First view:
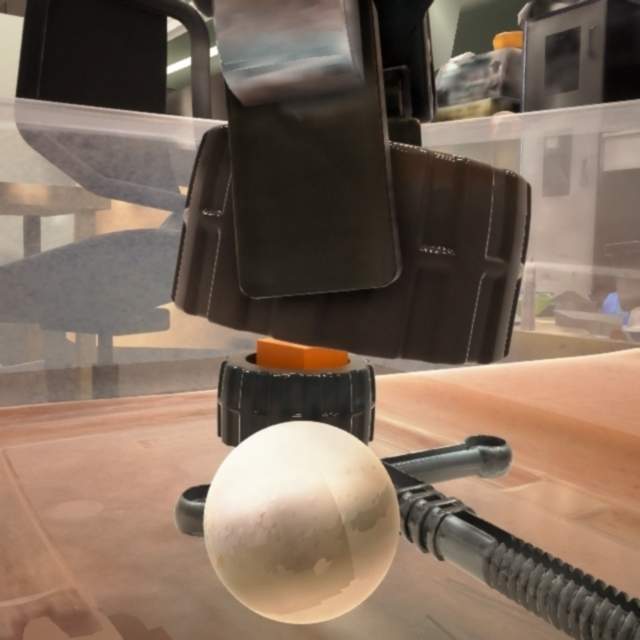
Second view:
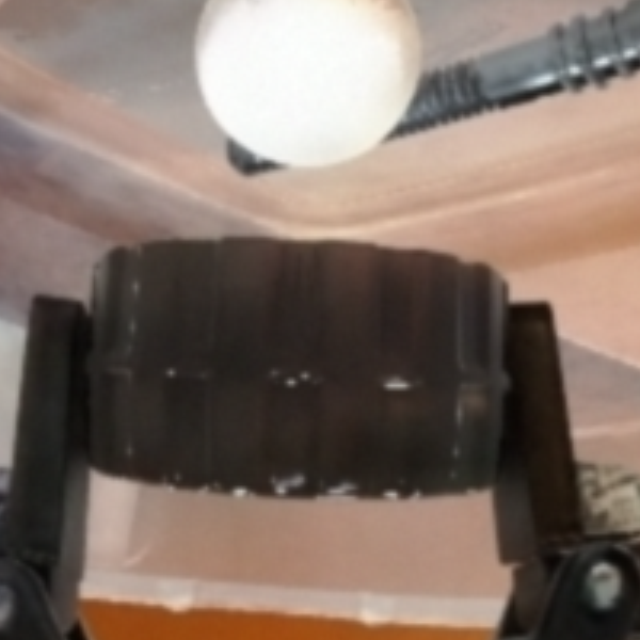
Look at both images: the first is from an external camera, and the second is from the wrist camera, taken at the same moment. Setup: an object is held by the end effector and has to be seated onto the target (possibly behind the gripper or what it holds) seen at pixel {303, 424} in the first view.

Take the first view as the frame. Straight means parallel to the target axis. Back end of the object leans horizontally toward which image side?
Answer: Right
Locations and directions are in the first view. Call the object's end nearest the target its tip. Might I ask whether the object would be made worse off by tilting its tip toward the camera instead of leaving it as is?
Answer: No
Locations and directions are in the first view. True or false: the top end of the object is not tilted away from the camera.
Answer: True
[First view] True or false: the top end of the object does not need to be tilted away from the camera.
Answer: False
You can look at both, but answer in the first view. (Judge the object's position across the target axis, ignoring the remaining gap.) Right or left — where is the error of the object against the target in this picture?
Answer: Right
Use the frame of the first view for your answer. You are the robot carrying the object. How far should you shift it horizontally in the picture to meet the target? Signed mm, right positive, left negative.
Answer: -6.1 mm
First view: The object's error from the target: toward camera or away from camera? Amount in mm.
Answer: Toward camera, 1.0 mm.
